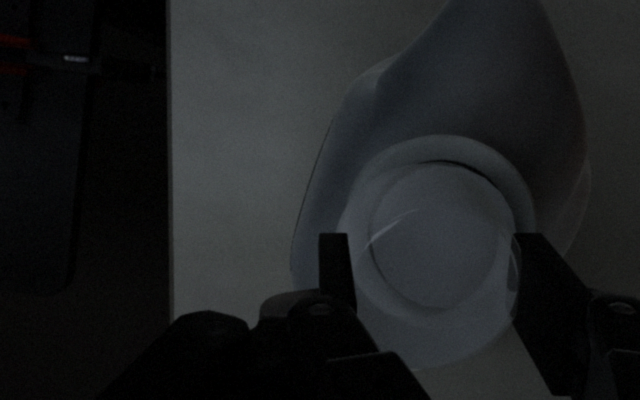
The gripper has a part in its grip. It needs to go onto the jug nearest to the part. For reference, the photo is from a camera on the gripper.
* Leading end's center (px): (418, 245)

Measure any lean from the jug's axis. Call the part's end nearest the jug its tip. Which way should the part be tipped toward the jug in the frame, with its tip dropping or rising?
dropping

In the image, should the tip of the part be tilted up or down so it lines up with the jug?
down

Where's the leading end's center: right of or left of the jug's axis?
Left

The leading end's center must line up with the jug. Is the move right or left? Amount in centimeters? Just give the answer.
0.74 cm right
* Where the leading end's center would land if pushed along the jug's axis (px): (416, 241)
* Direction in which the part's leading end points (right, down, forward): [-0.02, -0.34, 0.94]

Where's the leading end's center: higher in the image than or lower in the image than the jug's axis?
Lower
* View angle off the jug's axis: 8 degrees
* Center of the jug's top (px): (443, 237)

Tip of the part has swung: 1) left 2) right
1

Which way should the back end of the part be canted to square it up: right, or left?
It should be canted left.
